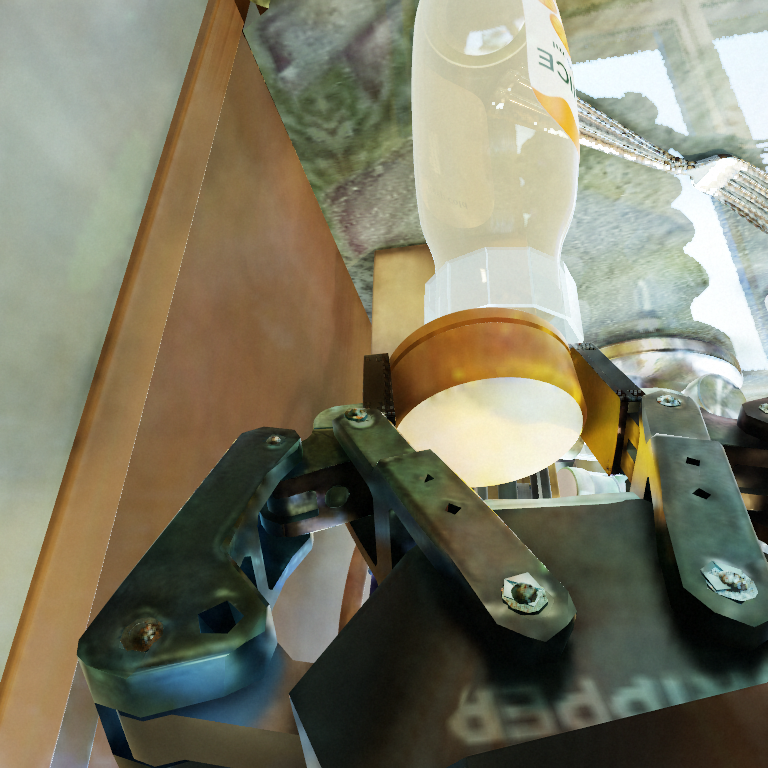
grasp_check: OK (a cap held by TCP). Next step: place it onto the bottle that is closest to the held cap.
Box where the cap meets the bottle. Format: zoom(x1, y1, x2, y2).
zoom(300, 150, 690, 540)
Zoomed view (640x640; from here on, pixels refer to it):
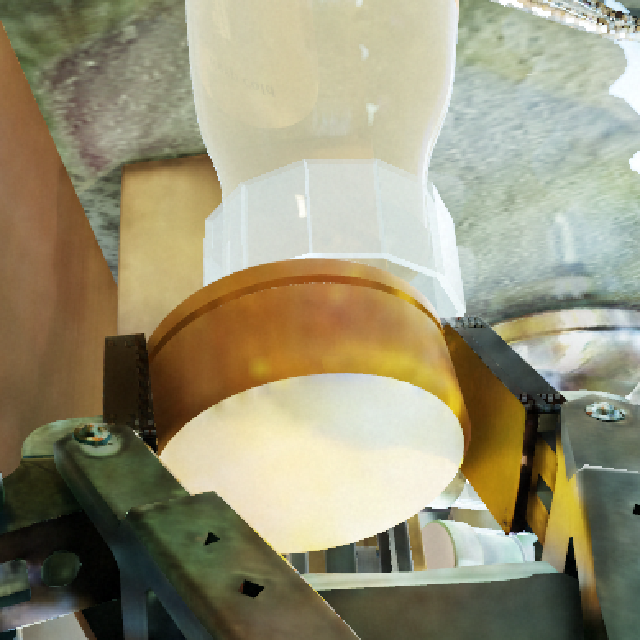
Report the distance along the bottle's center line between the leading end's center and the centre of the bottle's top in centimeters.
0.97 cm
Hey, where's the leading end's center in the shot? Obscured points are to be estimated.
[288, 367]
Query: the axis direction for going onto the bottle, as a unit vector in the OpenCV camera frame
[0.03, -0.88, 0.47]
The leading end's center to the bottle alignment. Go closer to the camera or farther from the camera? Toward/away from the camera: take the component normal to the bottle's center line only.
farther
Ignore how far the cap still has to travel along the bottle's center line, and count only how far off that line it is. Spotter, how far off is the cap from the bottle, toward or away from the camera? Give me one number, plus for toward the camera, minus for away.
+3.7 mm
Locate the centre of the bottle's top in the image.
[329, 328]
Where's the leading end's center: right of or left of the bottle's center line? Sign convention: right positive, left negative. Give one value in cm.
-0.78
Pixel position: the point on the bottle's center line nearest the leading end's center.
[333, 374]
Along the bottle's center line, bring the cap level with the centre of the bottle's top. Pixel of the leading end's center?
[285, 321]
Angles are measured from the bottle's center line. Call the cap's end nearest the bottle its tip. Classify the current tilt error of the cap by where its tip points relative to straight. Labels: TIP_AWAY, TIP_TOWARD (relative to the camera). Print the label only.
TIP_AWAY
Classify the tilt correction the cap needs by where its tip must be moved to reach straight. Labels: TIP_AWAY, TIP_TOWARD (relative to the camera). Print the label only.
TIP_TOWARD
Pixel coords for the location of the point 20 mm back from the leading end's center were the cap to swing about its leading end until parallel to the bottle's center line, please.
[293, 470]
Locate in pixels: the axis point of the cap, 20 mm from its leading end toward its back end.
[306, 455]
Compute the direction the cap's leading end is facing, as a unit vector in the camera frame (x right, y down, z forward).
[-0.04, -0.74, 0.67]
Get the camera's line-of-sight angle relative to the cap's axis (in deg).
48°
